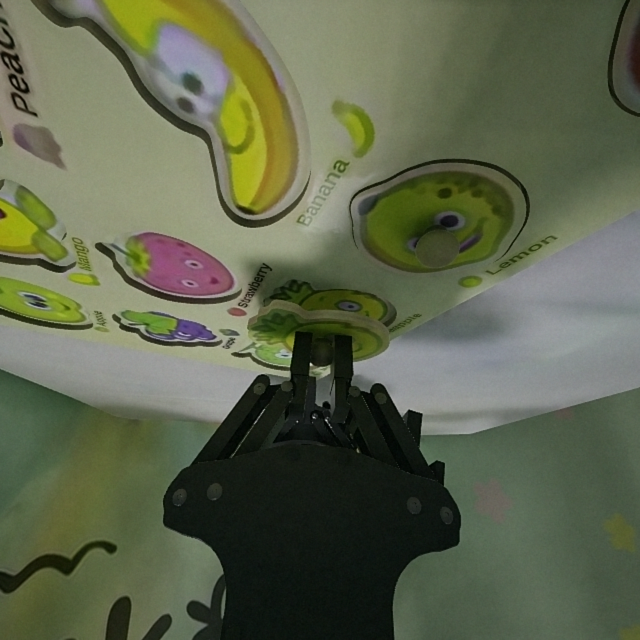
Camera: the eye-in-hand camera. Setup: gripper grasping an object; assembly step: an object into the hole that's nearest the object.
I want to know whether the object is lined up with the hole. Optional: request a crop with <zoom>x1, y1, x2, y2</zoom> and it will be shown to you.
<zoom>170, 160, 450, 440</zoom>
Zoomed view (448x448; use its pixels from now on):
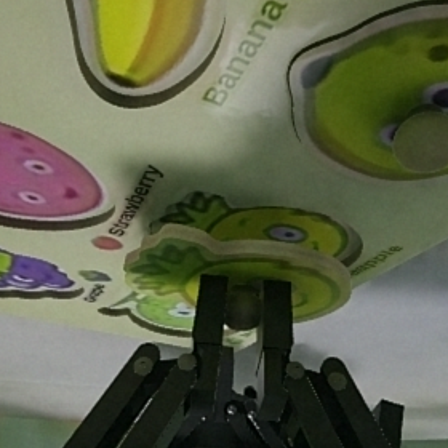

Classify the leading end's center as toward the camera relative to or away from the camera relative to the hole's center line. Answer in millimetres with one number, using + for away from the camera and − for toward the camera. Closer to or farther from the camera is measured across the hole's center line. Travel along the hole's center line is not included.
-5.5
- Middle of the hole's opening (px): (256,245)
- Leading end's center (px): (238,276)
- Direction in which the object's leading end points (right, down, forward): [0.06, -0.89, 0.46]
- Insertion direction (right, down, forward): [0.05, -0.89, 0.45]
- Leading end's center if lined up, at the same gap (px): (254,284)
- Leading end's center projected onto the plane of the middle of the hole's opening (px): (241,236)
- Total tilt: 1 degree
